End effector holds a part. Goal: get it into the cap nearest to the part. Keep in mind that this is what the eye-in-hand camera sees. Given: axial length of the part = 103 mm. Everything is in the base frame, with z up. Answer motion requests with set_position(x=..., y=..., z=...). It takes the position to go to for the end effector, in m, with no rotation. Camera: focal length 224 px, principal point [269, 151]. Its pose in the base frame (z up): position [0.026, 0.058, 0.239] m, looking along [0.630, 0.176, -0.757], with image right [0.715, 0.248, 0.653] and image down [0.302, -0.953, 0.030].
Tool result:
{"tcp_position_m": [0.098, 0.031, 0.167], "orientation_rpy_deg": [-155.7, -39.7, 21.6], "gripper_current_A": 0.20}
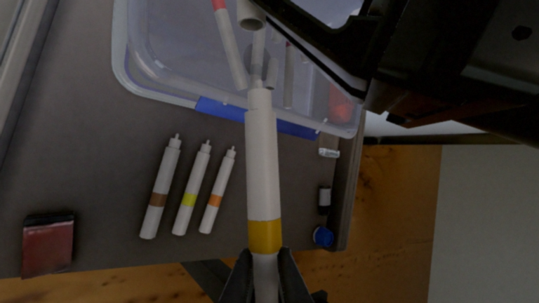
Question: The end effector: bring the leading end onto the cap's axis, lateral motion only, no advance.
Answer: set_position(x=0.101, y=0.032, z=0.158)
